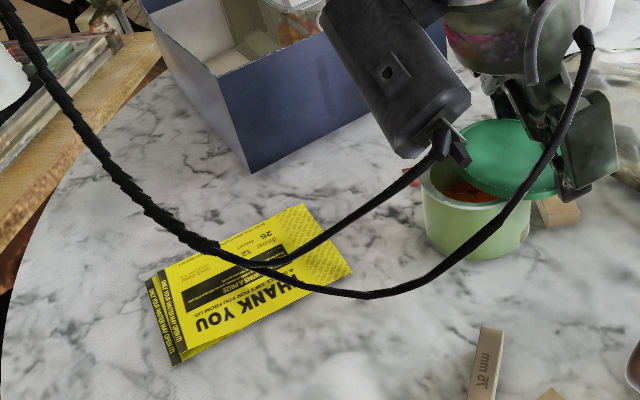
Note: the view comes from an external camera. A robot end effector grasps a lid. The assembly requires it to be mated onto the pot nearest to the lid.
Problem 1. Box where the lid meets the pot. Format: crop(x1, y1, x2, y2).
crop(320, 0, 640, 320)
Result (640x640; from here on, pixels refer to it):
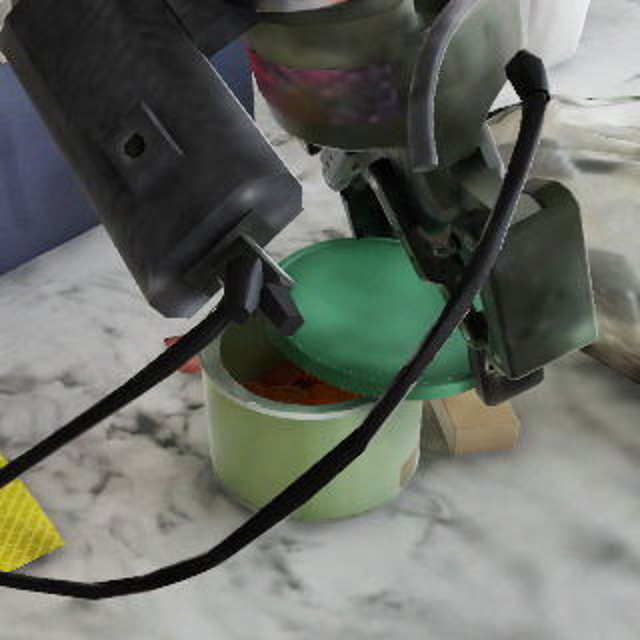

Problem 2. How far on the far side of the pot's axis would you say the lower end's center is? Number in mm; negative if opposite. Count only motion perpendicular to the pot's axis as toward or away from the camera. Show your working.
Lower end at (381, 318), pot at (310, 337)
Gap along the axis ≈ 9.5 mm
Pushed straight on, it lands at (381, 338)
Its miss has a component of 1.0 px towards the camera
Scale that way ≈ 1.7 px/mm
Offset = 1.0 / 1.7 = 0.6 mm
Answer: -0.6

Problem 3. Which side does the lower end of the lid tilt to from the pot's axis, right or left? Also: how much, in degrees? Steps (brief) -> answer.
Lower end at (381, 318)
10 mm back along its center line: (388, 297)
If it were straight, that would be at (383, 297)
The difference has a component of 5.2 px right
At about 2.9 px/mm, that's 5.2 / 2.9 = 1.8 mm
Its rear end leans asin(1.8 / 10) = 10° that way, so its lower end points left
Answer: left, 10°

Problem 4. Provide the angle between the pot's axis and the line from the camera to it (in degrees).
49°

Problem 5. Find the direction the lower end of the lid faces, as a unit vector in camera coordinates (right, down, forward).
[0.02, 0.72, 0.69]

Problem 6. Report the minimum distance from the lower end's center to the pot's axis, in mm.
25.7 mm
